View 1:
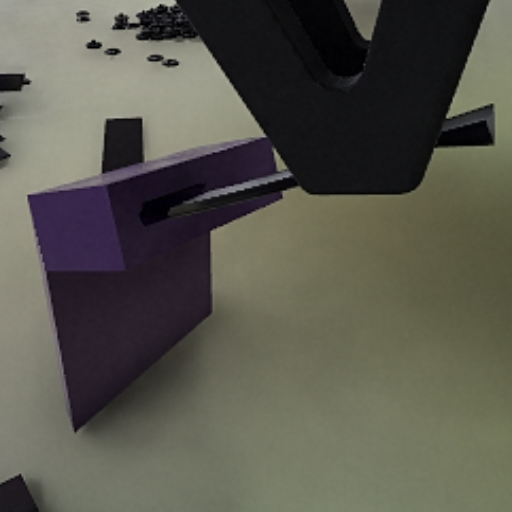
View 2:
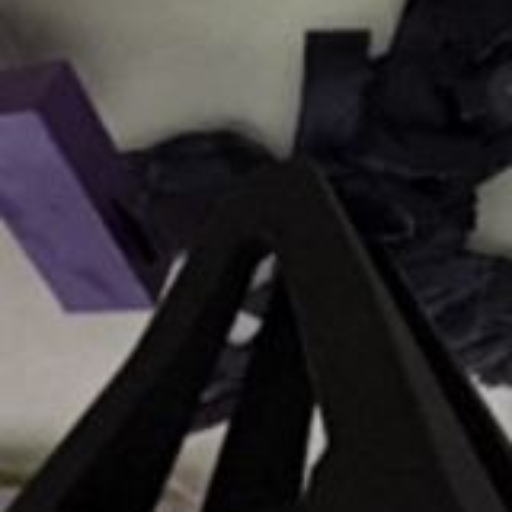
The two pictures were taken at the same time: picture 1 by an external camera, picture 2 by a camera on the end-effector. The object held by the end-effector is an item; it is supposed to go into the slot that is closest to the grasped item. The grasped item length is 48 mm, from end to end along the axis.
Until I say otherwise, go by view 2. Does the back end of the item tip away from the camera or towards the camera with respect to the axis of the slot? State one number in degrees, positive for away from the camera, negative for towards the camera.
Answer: -10
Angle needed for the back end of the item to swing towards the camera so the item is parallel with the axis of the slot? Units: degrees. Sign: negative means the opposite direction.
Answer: -10
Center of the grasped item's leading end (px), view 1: (188,205)
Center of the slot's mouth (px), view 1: (176,203)
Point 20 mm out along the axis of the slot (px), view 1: (276,193)
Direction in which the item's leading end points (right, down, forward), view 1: [-0.78, 0.24, 0.58]
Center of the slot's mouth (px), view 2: (134,229)
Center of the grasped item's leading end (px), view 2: (150,227)
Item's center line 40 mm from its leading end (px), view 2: (350,211)
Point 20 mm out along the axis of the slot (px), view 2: (236,220)
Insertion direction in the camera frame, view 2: [-0.91, 0.13, 0.39]
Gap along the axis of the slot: 3 mm
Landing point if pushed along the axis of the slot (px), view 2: (136,228)
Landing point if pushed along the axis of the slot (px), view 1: (175,206)
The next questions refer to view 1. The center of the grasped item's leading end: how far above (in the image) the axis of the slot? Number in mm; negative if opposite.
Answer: 0
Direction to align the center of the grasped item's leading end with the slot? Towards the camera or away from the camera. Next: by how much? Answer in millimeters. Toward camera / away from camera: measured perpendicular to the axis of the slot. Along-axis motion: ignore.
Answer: 0 mm
